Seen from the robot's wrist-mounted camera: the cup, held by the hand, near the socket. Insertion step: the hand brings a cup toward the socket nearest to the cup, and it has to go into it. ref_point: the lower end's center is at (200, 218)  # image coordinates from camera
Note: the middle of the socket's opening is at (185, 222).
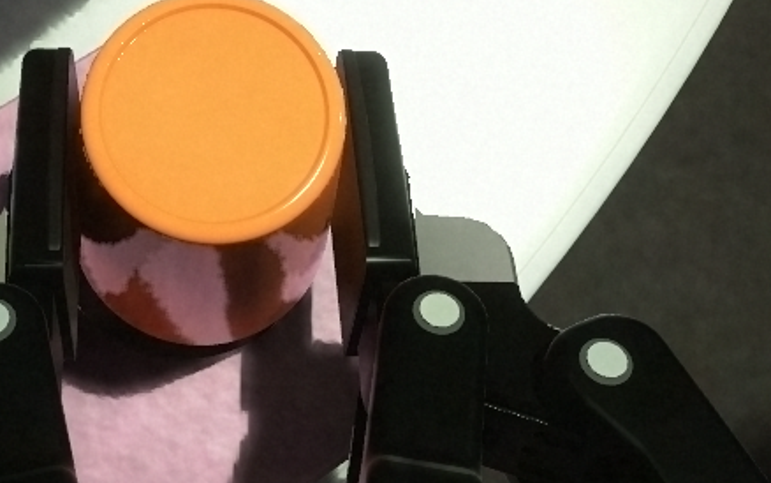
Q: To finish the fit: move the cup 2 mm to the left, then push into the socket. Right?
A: No. Tilt the cup's rear end 4° toward the bottom of the picture, pivoting on its lower end. Then make that move, and guide it straight in.
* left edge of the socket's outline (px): (49, 221)
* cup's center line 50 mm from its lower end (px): (213, 120)
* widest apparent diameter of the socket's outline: 271 px
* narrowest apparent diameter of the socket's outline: 266 px
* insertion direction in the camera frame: [-0.06, 0.15, 0.99]

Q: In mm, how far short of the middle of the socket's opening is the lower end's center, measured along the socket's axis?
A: Hard to tell from nearly end-on: roughly 0 to 11 mm. A side view would settle it.
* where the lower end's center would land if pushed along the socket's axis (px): (199, 225)
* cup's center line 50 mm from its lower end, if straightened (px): (211, 151)
